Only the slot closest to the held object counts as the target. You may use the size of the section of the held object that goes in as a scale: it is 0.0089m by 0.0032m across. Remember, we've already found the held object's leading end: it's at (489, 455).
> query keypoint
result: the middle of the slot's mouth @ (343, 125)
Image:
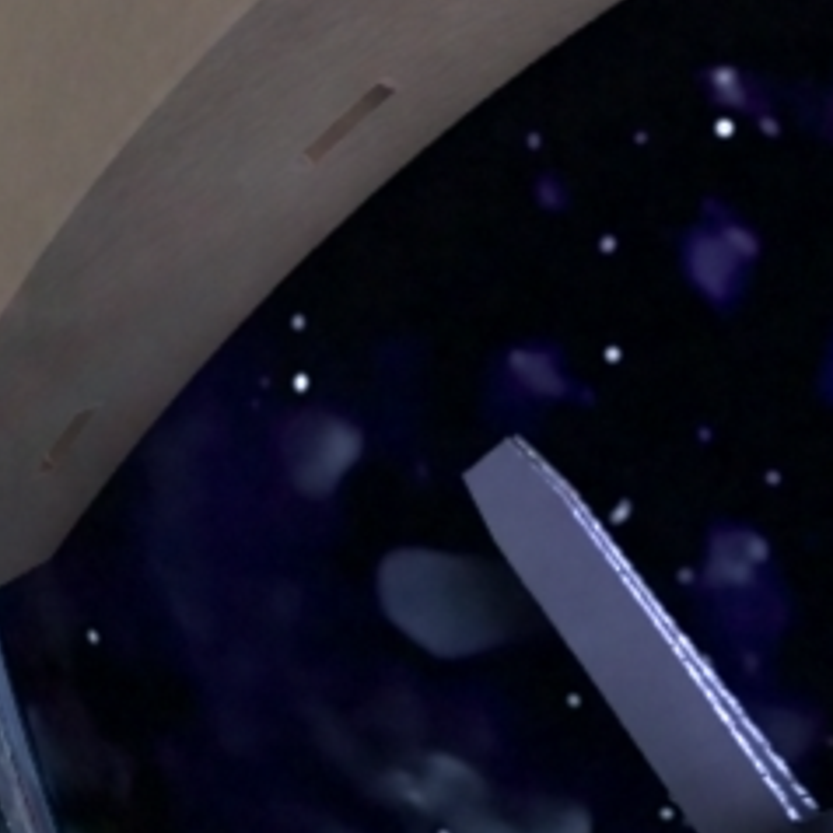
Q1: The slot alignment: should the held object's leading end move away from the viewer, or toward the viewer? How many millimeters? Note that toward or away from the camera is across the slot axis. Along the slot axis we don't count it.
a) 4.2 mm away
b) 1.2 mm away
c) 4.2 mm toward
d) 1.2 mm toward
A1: c

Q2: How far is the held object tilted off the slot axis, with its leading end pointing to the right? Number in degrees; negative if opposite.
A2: 1.4

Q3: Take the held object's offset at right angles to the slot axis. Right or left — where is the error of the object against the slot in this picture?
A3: Left

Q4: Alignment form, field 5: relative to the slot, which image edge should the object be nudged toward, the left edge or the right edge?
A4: Right edge

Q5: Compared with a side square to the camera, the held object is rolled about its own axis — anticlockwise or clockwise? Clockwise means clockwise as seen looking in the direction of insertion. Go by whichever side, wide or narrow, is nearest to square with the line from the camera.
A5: anticlockwise

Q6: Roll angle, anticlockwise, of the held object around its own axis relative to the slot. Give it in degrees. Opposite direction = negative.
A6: 10.4

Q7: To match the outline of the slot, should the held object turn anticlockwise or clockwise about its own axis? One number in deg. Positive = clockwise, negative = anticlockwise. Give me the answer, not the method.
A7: 10.4

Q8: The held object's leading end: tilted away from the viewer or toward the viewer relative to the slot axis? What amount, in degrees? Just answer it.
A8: away, 4.7 deg

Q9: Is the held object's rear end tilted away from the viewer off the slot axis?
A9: no

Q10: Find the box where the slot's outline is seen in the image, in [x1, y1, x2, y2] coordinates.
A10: [291, 82, 396, 166]

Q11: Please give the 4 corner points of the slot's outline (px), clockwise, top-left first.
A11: (291, 163), (378, 82), (396, 90), (312, 166)

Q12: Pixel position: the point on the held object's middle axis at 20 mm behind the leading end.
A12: (628, 644)

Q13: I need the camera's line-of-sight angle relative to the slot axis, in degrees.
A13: 66.3 deg

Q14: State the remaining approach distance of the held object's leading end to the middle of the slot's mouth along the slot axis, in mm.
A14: 30.0 mm

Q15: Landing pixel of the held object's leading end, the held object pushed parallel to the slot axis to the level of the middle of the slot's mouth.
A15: (286, 192)
